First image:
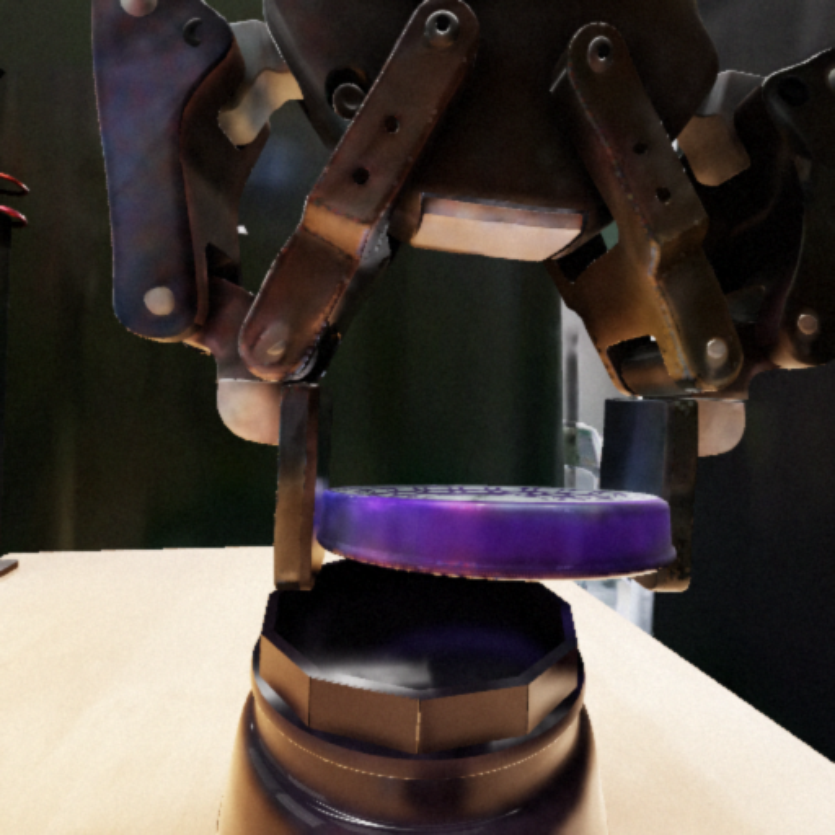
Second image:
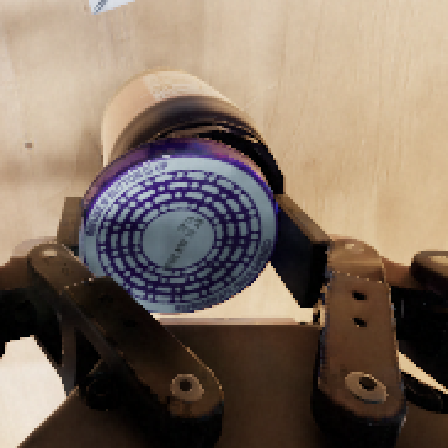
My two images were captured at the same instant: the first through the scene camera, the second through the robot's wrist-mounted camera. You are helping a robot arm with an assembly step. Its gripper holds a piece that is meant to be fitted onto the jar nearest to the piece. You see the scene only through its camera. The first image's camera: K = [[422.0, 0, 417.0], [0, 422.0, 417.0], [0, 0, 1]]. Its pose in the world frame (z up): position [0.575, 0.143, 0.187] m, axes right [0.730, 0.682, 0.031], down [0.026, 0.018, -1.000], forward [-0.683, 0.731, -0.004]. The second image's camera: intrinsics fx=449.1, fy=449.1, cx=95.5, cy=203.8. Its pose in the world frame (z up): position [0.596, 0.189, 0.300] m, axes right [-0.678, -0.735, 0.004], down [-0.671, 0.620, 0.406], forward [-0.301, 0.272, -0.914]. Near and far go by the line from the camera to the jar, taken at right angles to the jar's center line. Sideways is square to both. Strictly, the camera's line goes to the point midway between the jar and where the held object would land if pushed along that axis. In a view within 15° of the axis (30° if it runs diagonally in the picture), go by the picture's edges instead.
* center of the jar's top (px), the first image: (419, 598)
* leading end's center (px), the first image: (484, 539)
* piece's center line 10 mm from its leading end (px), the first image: (484, 489)
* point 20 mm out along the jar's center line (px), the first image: (422, 498)
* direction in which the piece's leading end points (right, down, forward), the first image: [-0.02, 0.99, -0.13]
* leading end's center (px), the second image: (174, 226)
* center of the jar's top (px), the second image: (204, 209)
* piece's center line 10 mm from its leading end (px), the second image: (178, 243)
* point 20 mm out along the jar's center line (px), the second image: (218, 235)
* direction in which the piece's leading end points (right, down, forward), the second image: [0.00, -0.52, 0.85]
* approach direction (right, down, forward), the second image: [0.00, -0.41, 0.91]
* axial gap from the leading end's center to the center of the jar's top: 12 mm
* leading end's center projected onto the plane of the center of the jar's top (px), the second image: (169, 212)
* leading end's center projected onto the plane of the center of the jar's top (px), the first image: (482, 596)
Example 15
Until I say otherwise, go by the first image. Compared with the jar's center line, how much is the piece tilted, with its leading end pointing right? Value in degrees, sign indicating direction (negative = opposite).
+1
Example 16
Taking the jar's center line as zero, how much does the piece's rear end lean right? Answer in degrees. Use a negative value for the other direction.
-1
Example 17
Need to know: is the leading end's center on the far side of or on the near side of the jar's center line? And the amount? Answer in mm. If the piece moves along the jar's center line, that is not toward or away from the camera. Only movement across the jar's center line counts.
3 mm to the far side
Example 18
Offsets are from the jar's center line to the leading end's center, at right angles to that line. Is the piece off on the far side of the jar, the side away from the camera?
Yes
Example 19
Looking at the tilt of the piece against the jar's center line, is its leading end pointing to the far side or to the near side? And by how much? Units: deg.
7° to the near side
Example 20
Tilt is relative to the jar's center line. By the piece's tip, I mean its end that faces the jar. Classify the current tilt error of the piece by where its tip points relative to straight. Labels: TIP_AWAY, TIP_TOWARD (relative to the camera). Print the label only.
TIP_TOWARD
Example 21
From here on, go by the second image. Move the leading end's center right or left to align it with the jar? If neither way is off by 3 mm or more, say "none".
right
